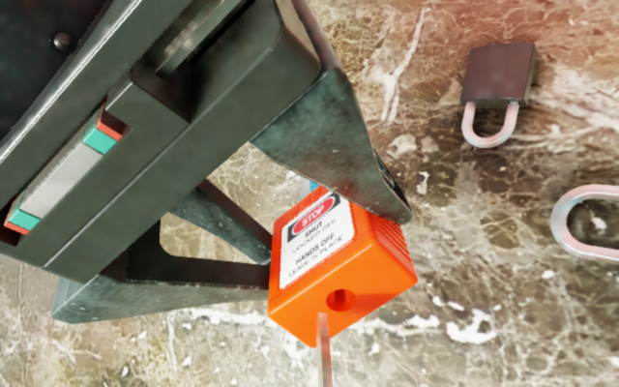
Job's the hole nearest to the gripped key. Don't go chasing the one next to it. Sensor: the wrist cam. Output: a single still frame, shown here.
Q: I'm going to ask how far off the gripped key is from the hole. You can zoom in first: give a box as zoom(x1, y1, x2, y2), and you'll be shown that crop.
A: zoom(260, 247, 400, 387)
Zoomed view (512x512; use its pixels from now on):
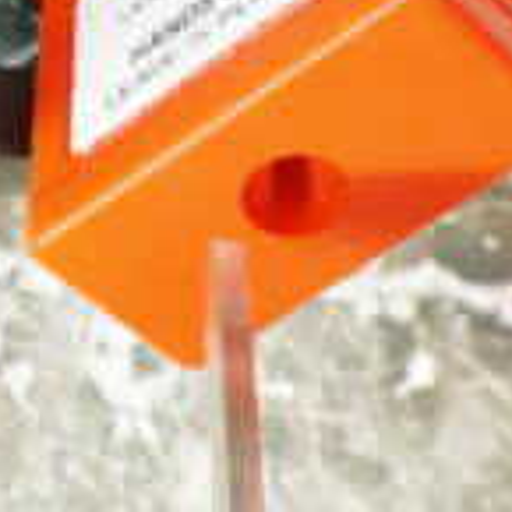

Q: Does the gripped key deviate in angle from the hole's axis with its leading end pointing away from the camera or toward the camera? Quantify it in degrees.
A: away, 4°
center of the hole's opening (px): (296, 196)
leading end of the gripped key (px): (223, 253)
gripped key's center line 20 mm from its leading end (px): (237, 482)
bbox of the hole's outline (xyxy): [240, 154, 352, 237]
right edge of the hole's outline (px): (353, 191)
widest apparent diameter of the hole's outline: 112 px
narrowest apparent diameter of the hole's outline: 82 px
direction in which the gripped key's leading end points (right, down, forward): [-0.02, -0.46, 0.89]
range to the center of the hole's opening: 12.8 cm
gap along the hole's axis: 5 mm
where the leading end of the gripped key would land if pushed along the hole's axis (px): (219, 199)
